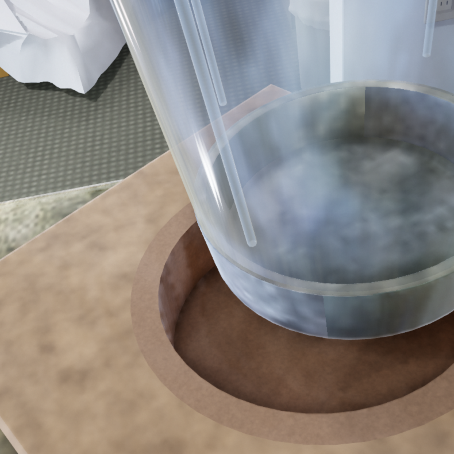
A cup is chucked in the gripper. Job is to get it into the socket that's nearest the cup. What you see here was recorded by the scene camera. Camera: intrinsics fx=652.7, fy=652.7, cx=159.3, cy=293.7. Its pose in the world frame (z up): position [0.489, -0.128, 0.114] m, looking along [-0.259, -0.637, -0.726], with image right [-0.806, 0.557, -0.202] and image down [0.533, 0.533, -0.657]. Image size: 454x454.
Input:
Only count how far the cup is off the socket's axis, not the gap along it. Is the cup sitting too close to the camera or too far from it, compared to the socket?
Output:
Too far
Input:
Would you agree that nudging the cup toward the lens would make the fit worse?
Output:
No
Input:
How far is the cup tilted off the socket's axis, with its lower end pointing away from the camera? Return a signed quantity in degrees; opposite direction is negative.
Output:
2.5
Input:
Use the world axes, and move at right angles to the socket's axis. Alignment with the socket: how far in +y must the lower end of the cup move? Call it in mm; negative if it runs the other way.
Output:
3.3
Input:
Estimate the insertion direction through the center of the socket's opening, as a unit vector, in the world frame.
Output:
[0.00, 0.00, -1.00]
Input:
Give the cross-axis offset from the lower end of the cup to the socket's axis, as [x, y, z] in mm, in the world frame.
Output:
[16.3, 3.3, 0.0]
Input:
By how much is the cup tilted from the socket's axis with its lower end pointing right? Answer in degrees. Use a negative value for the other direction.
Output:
1.5
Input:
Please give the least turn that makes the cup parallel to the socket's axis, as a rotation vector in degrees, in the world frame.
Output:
[1, -3, 0]
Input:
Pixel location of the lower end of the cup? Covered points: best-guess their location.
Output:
(349, 233)
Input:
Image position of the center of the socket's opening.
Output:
(312, 276)
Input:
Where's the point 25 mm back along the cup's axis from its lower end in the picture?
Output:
(347, 158)
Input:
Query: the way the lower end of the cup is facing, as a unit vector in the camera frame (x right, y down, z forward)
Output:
[0.23, 0.62, 0.75]
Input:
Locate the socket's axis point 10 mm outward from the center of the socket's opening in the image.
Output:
(310, 248)
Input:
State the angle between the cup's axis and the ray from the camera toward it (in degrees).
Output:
43.7
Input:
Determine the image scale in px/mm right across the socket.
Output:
4.0
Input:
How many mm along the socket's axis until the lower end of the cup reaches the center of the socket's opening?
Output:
1.7 mm
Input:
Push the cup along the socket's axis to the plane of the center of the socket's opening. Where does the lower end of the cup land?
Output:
(349, 237)
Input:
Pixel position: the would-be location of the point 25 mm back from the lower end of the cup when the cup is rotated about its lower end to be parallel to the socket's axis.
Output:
(350, 155)
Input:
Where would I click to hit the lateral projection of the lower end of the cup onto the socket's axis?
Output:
(312, 272)
